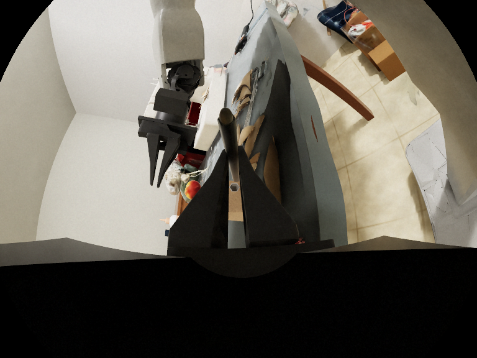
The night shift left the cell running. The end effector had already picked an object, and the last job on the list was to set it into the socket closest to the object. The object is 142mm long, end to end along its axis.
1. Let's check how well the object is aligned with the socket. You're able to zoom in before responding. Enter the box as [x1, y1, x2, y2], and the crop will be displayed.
[180, 120, 280, 220]
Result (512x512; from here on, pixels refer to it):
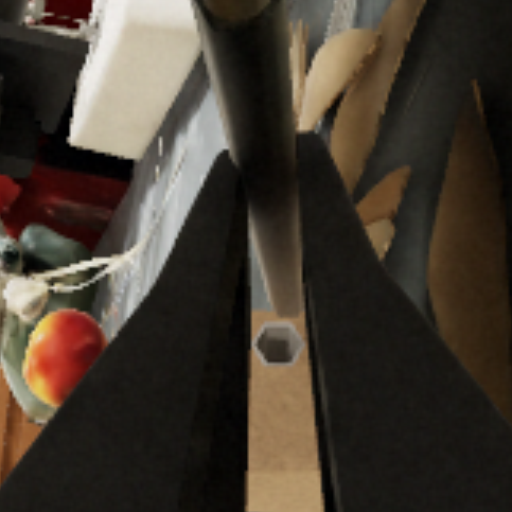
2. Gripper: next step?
Swing the object's rear end 3° right and 18° to the far side, pivoting on its leading end. Move the object 2.1 mm left and 3.5 mm to the far side. Then guide it straight in.
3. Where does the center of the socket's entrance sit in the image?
(278, 344)
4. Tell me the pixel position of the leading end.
(288, 301)
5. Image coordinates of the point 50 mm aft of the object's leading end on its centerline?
(278, 242)
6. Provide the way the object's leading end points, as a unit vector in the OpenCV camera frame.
[0.02, 0.21, 0.98]
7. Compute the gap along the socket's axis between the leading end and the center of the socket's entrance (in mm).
28.8 mm
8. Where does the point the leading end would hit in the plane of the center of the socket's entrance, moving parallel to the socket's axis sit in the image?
(285, 356)
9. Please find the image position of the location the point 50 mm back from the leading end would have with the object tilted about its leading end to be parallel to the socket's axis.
(294, 168)
